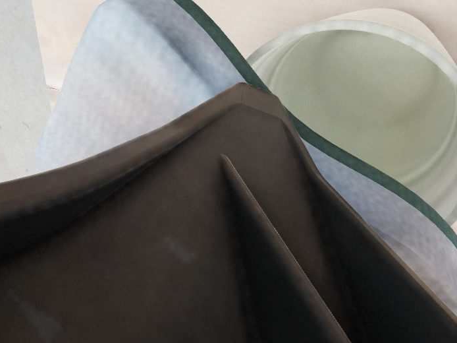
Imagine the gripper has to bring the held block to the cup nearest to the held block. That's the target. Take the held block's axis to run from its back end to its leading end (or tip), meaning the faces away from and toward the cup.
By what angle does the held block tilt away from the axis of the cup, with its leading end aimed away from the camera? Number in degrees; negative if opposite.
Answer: -0.7
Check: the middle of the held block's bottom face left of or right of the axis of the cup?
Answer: Left
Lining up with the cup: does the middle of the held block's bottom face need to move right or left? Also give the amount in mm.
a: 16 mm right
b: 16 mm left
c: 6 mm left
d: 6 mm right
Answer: a
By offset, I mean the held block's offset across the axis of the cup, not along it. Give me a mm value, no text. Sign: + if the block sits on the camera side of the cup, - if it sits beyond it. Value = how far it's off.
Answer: -17
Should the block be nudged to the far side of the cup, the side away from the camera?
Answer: No
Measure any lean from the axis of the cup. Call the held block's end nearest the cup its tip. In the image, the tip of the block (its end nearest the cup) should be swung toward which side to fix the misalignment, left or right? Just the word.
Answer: right
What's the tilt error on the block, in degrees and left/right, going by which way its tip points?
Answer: 2.0° left
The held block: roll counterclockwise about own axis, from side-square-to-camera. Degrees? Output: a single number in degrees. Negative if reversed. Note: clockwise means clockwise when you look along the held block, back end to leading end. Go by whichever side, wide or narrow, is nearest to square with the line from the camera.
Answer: -12.9
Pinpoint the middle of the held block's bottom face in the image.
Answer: (251, 186)
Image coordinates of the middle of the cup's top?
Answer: (332, 157)
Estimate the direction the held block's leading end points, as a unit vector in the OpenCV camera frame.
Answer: [0.41, -0.53, 0.74]
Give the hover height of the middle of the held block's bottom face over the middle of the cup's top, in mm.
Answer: 10
